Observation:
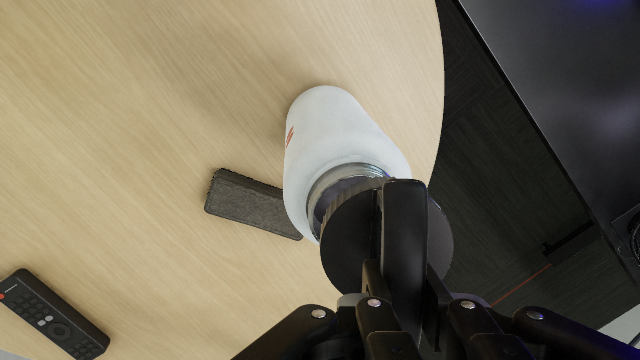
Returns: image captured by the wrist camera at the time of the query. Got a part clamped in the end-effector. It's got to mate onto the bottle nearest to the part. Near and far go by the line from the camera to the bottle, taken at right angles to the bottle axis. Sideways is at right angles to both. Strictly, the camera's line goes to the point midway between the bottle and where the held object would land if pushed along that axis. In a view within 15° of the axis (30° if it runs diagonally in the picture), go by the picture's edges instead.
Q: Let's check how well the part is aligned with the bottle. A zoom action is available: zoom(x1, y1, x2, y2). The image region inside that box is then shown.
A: zoom(250, 70, 540, 360)
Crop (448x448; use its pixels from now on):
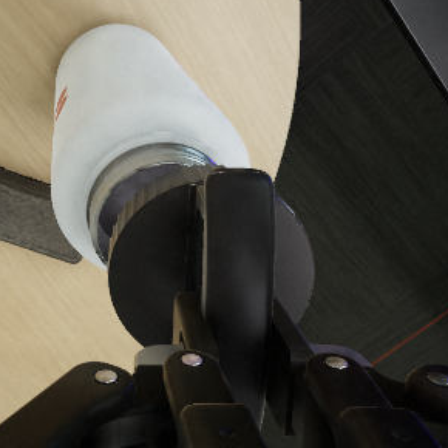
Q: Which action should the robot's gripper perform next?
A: Swing the part's tail end 2° right and 8° away from the camera, pivoting on its leading end. Move the part 9.5 mm left and 4.8 mm toward the camera. Then slide it straight on.
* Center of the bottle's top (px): [165, 229]
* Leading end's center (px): [202, 252]
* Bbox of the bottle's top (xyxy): [92, 161, 237, 290]
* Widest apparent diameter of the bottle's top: 147 px
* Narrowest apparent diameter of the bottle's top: 127 px
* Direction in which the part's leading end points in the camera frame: [0.02, -0.27, 0.96]
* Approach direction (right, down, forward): [-0.07, -0.39, 0.92]
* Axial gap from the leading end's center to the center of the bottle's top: 16.9 mm
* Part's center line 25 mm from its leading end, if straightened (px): [219, 293]
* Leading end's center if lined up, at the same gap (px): [173, 251]
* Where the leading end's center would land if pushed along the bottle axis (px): [192, 230]
